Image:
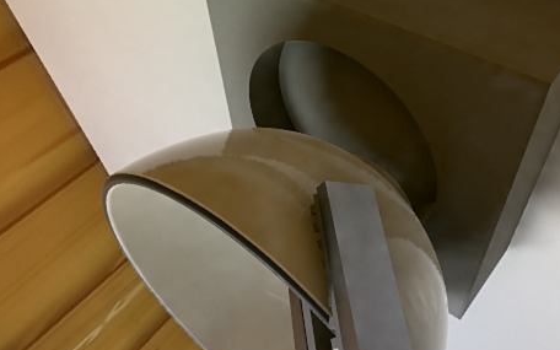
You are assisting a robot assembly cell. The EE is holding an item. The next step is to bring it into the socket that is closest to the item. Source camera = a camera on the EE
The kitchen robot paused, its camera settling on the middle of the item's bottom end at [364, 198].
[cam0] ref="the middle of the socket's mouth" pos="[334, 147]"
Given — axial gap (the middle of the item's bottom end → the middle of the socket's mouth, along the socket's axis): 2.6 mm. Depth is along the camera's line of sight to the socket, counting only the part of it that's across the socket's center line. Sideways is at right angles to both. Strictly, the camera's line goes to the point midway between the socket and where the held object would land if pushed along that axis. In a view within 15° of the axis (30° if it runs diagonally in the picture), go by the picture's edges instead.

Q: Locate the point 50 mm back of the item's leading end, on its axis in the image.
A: [270, 300]

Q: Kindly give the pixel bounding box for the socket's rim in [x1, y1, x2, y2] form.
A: [249, 40, 436, 235]

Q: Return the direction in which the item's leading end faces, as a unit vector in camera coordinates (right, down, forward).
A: [0.62, -0.62, 0.49]

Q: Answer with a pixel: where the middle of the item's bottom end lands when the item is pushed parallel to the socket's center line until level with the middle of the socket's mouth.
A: [368, 194]

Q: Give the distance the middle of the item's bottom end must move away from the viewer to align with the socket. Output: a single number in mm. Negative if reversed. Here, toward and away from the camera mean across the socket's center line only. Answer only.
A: -6

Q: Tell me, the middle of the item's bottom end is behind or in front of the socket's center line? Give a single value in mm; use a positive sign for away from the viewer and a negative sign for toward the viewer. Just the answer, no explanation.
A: 6

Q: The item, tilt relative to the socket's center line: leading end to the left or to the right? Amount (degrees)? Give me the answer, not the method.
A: 0 degrees

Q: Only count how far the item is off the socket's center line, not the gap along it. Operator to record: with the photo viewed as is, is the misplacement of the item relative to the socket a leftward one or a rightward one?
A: Rightward

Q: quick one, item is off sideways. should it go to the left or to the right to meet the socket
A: to the left

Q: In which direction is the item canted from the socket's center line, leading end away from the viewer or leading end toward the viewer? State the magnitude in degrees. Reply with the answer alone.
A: 0 degrees
